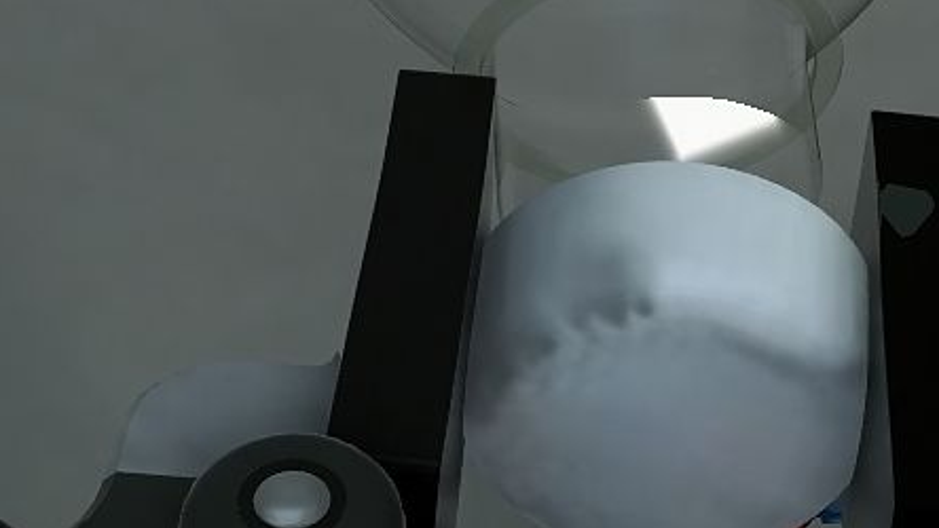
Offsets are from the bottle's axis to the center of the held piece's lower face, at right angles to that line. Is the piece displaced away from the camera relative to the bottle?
Yes

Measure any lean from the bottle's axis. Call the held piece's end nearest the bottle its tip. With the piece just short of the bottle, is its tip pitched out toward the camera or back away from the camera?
Back away from the camera

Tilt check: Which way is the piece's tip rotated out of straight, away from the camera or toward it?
The tip is rotated 12° away from the camera.

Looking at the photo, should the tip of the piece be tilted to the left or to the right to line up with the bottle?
To the left.

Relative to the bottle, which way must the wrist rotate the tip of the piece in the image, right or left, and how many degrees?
Left, 6 degrees
